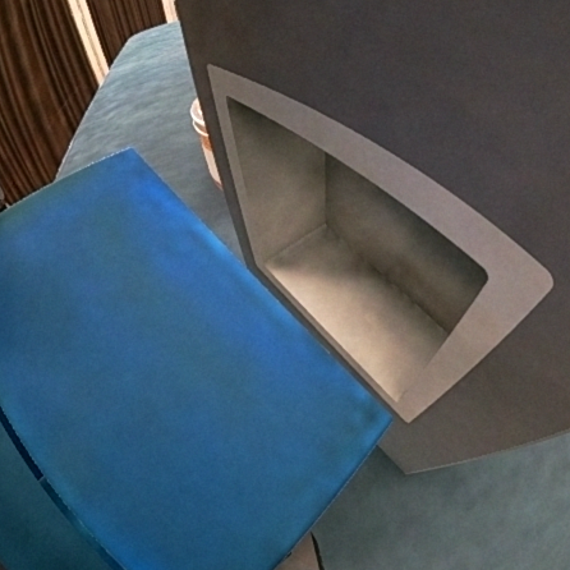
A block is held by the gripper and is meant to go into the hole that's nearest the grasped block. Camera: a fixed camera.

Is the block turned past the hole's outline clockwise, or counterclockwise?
clockwise

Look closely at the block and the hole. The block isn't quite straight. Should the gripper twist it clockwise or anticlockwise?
anticlockwise

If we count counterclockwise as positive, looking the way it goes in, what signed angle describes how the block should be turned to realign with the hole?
16°

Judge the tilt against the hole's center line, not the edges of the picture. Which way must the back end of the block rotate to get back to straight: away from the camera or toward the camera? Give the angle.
Away from the camera, 18°

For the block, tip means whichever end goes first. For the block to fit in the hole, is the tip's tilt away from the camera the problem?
Yes
